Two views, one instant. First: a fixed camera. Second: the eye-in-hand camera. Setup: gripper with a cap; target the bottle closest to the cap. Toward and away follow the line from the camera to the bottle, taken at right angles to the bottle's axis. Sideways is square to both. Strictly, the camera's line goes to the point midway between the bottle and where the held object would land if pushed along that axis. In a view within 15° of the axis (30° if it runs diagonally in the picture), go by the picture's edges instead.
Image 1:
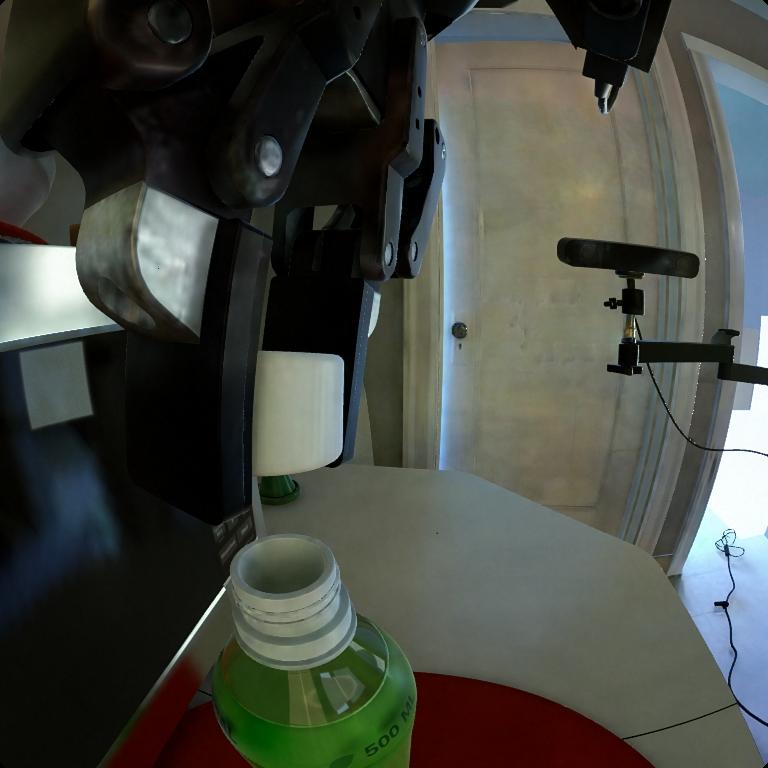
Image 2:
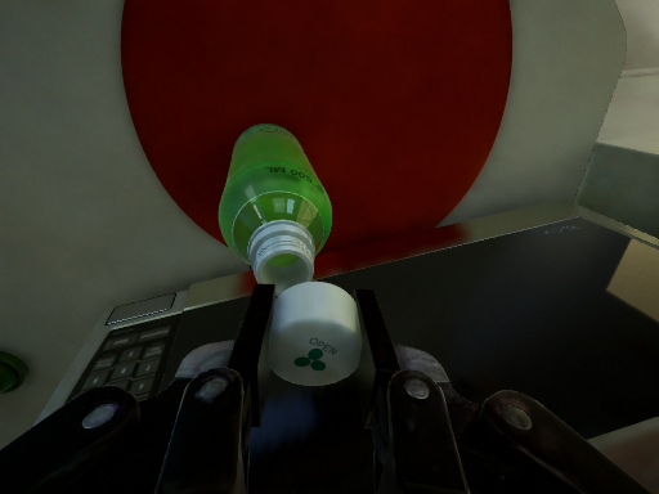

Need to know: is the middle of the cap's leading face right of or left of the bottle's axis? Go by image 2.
right
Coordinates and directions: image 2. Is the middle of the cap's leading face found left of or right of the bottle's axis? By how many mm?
8.1 mm right
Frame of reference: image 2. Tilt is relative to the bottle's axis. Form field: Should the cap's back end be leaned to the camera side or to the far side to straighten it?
The back end should be leaned 2° to the far side.
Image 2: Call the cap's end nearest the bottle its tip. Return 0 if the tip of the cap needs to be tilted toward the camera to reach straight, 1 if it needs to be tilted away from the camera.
0
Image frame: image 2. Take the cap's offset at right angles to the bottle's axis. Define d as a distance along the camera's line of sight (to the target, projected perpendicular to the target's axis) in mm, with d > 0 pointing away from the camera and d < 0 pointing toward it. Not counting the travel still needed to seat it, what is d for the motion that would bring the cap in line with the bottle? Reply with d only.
3.3
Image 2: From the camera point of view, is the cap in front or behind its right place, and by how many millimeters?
In front, 3.3 mm
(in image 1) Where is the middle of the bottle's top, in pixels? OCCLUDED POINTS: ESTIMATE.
(281, 562)
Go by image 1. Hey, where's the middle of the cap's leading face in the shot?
(256, 452)
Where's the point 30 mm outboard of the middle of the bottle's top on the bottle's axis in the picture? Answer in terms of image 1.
(262, 444)
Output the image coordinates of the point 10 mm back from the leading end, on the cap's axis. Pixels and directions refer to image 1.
(256, 395)
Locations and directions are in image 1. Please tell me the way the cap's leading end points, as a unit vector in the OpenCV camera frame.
[-0.04, 1.00, 0.05]
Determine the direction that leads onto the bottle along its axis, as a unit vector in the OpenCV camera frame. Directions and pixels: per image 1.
[0.01, 0.98, 0.22]
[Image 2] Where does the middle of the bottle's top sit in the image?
(285, 274)
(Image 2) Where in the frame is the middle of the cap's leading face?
(314, 315)
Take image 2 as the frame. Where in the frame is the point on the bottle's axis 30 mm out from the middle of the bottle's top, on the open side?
(292, 323)
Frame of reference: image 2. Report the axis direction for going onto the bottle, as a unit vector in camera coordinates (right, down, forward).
[-0.20, -0.50, 0.84]
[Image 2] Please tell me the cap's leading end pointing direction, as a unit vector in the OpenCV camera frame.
[-0.03, -0.50, 0.87]
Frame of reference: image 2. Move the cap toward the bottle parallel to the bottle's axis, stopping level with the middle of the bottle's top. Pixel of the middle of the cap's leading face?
(302, 264)
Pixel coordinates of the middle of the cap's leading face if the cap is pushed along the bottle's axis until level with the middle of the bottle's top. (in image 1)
(281, 587)
